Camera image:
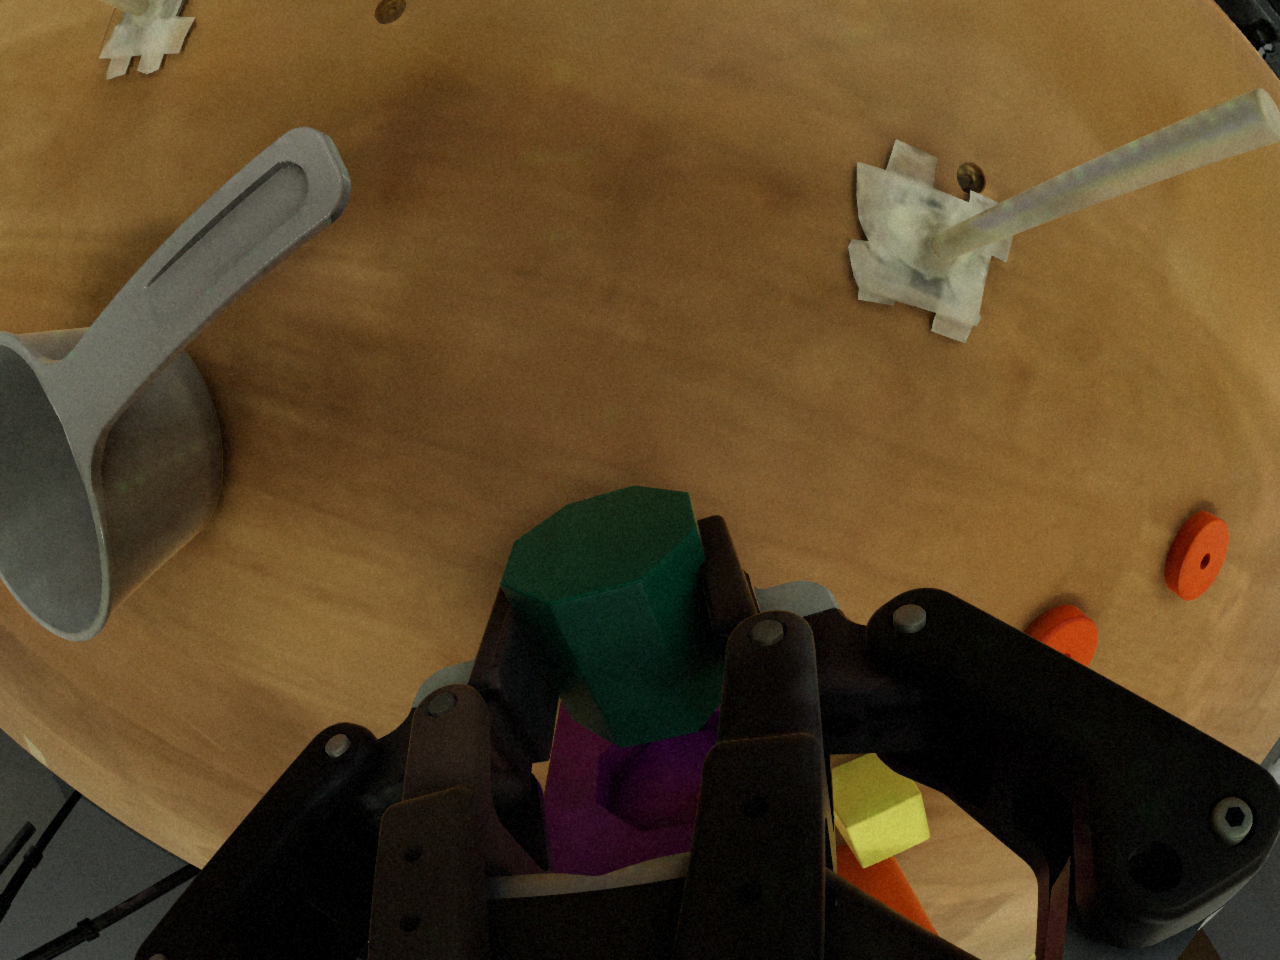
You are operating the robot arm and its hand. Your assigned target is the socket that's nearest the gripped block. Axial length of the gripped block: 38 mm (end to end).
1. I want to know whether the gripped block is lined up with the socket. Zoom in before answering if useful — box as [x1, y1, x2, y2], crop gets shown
[410, 440, 830, 860]
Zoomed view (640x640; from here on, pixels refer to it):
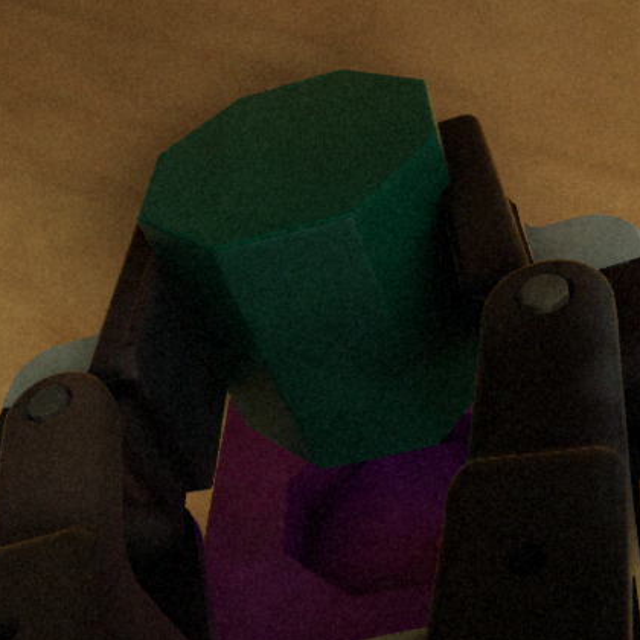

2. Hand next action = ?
Swing the gripped block's rear end 4 deg farther from the camera, pivoting on its leading end. Shift the gripped block 4 mm left and 4 mm closer to the camera. Then guide it straight in.

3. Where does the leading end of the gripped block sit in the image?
(372,362)

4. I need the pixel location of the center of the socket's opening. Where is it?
(401,491)

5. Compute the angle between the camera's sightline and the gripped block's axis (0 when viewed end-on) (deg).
48

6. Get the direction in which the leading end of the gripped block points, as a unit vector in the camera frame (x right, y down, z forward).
[0.29, 0.88, 0.39]

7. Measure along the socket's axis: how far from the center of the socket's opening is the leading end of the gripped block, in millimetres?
23 mm

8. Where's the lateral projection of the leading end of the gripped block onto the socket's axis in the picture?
(355,387)

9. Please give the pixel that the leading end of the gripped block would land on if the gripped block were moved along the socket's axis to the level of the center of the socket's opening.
(415,467)

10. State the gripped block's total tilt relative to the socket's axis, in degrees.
4
